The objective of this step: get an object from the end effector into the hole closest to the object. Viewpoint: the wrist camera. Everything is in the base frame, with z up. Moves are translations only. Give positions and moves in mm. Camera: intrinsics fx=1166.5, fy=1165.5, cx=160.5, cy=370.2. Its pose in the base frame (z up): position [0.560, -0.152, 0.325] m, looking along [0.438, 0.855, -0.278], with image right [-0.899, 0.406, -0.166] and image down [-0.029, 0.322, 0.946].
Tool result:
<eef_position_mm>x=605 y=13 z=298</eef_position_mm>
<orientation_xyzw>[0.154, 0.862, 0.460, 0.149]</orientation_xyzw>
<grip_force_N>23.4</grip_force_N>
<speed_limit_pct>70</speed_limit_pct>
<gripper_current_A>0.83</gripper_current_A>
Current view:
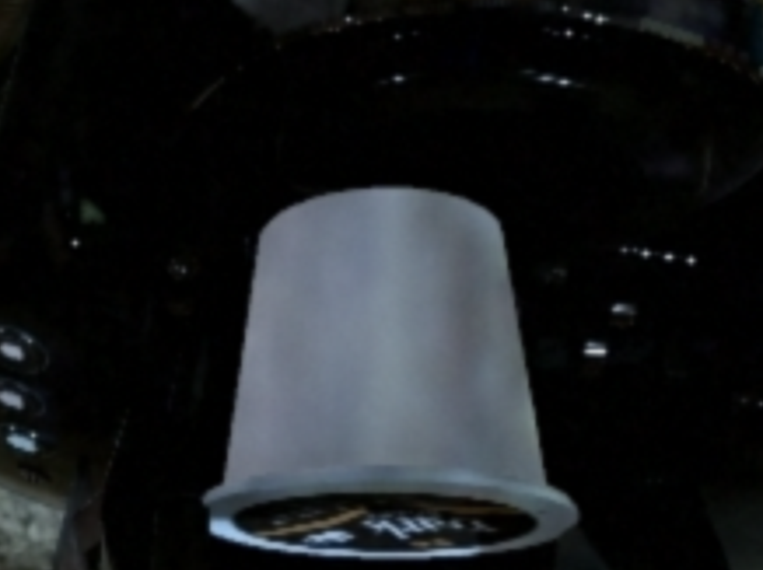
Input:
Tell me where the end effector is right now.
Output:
x=605 y=13 z=298

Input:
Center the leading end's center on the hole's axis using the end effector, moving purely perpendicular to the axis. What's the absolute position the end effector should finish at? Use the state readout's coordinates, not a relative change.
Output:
x=592 y=20 z=298

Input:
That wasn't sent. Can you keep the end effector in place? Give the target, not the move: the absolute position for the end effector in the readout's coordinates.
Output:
x=605 y=13 z=298

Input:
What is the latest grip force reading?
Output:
23.4 N
